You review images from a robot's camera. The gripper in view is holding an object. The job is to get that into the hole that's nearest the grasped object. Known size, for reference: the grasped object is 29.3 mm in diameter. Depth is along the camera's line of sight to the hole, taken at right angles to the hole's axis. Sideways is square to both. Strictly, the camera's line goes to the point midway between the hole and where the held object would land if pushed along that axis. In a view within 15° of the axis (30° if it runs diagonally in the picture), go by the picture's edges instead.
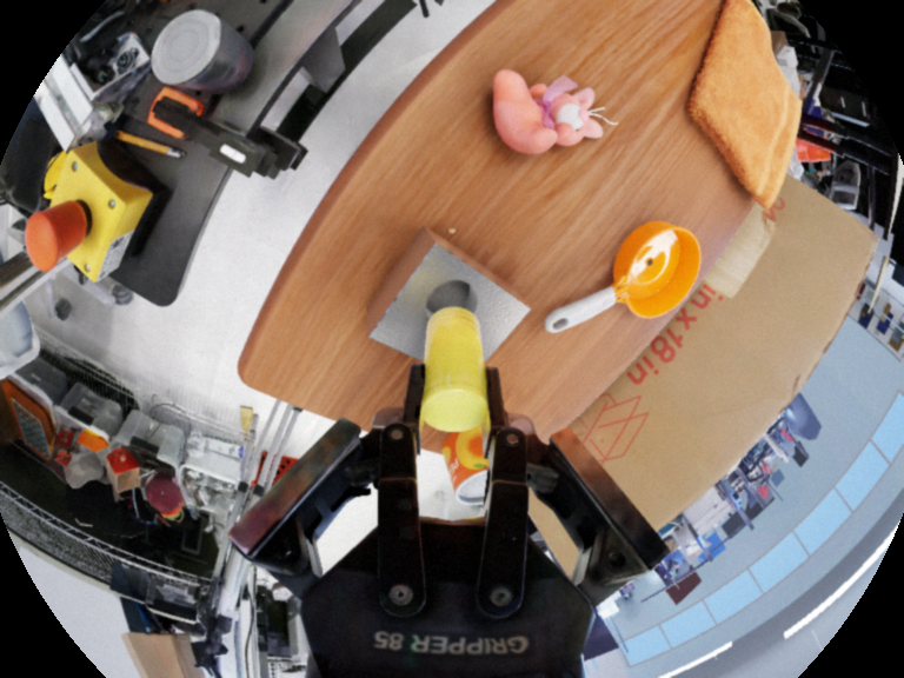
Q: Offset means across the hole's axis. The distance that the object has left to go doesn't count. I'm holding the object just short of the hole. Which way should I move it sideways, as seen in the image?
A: Right.

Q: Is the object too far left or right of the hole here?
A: left

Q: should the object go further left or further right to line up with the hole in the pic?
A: further right

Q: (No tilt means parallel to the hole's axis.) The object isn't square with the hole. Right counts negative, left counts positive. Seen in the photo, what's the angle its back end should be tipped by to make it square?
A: -15°

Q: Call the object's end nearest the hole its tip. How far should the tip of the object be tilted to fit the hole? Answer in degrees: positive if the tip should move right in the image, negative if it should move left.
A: -15°

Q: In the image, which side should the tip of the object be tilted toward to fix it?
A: Left

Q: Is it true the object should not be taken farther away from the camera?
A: Yes

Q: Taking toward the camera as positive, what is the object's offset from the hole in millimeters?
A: -3 mm
